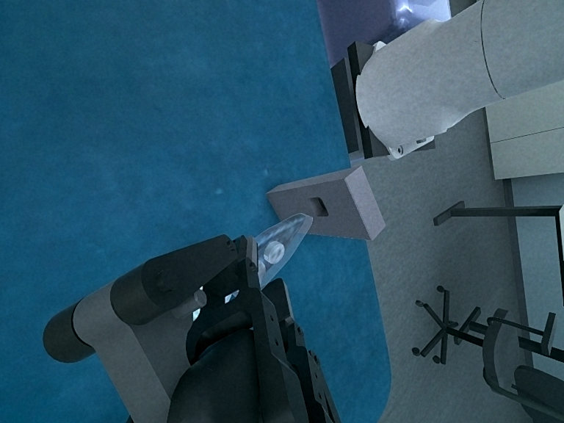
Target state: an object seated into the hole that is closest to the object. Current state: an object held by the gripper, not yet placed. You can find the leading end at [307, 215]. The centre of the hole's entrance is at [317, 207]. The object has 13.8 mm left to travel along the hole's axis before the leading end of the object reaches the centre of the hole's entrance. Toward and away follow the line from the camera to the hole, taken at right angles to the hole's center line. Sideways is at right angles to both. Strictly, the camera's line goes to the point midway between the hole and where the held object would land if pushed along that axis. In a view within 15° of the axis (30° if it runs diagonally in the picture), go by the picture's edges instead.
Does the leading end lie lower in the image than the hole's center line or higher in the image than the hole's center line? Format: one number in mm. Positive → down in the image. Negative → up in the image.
0.3
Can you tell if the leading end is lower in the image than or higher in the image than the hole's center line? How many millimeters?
0.3 mm lower
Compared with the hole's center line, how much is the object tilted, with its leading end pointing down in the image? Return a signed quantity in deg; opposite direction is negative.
-4
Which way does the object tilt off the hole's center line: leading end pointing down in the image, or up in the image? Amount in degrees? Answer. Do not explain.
4° up
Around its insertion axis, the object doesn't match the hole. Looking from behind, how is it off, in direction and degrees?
Clockwise by 25°
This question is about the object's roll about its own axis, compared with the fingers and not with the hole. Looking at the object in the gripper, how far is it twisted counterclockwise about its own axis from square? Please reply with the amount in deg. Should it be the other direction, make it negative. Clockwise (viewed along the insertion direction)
-22
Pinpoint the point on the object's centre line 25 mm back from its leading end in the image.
[288, 234]
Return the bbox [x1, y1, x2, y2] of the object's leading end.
[301, 212, 313, 219]
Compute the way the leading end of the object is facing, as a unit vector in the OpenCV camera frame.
[0.67, -0.59, 0.46]
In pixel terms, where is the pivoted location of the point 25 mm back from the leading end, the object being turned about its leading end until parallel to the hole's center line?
[287, 232]
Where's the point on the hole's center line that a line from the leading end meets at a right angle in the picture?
[307, 215]
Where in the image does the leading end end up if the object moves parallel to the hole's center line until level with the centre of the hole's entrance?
[318, 207]
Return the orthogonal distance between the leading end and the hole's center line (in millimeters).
0.4
